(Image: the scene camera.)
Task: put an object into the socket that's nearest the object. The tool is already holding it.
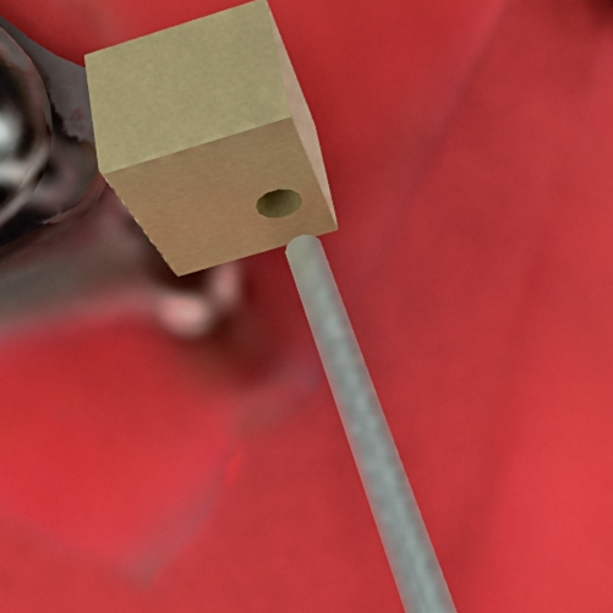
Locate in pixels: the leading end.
(302,246)
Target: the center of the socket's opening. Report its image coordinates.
(279,203)
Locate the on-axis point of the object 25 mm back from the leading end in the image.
(335,341)
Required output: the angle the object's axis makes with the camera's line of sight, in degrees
42.4
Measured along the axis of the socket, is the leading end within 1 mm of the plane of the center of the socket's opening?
No
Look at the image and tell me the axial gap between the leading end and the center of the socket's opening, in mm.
10
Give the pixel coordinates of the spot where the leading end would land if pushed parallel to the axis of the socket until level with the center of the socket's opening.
(293,203)
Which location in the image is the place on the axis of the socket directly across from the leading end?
(287,246)
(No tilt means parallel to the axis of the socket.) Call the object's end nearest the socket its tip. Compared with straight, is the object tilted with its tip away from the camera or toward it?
It's tilted with its tip away from the camera.
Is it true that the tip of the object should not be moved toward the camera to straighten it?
No
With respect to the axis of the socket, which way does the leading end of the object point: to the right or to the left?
Left
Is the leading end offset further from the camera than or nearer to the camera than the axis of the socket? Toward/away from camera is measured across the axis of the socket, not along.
Further
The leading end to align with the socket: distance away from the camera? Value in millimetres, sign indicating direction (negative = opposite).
-1
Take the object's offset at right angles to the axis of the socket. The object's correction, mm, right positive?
-3 mm
